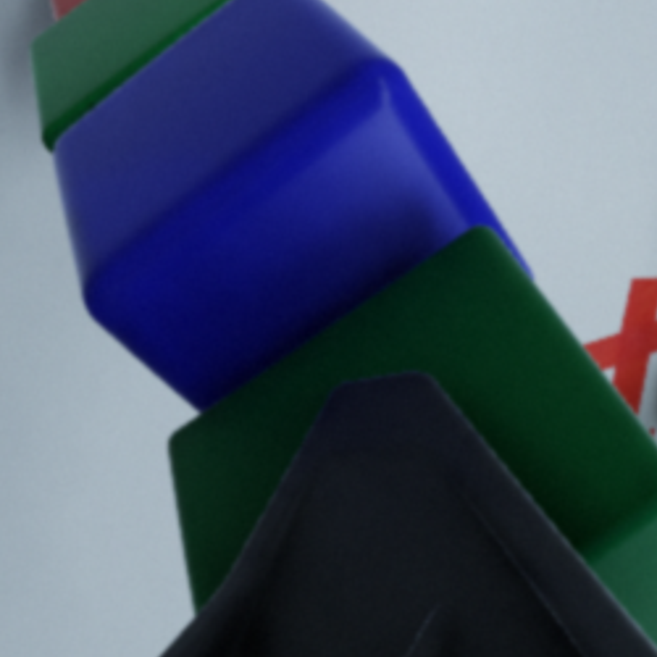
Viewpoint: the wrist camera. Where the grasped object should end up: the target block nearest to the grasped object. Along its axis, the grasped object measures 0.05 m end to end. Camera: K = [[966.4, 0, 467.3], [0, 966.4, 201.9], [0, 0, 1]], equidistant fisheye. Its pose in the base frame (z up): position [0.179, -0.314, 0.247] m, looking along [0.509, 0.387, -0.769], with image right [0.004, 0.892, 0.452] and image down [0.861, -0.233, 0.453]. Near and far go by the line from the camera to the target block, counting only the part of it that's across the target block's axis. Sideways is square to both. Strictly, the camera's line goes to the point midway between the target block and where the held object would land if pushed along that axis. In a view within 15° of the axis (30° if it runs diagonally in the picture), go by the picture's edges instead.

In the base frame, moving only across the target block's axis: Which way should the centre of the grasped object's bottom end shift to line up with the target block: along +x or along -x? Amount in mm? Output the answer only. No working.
-x, 19.1 mm
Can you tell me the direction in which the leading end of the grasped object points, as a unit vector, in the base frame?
[0.06, 0.14, -0.99]
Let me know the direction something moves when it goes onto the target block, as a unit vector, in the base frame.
[0.00, 0.00, -1.00]
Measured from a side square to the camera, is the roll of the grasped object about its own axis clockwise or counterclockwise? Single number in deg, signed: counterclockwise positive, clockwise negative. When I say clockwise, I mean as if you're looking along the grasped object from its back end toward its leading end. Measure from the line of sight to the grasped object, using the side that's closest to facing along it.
13
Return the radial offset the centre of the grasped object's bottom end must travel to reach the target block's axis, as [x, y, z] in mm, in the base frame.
[-19.1, -6.3, 0.0]
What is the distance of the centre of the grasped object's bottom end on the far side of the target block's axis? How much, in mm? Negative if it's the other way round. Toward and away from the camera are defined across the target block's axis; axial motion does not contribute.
20.1
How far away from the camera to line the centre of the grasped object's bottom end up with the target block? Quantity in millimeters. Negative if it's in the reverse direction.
-20.1
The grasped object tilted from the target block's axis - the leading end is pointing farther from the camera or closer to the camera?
farther
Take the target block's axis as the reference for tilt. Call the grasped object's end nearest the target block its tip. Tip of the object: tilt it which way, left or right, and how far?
6° to the left
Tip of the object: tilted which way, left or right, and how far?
6° to the right
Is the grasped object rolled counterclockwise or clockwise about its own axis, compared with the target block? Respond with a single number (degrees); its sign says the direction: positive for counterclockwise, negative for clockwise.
0
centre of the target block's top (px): (339, 308)
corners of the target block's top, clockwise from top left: (90, 310), (393, 72), (542, 302), (299, 491)
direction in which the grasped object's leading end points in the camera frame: [-0.32, -0.43, 0.84]
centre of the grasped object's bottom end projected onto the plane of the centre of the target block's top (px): (390, 402)
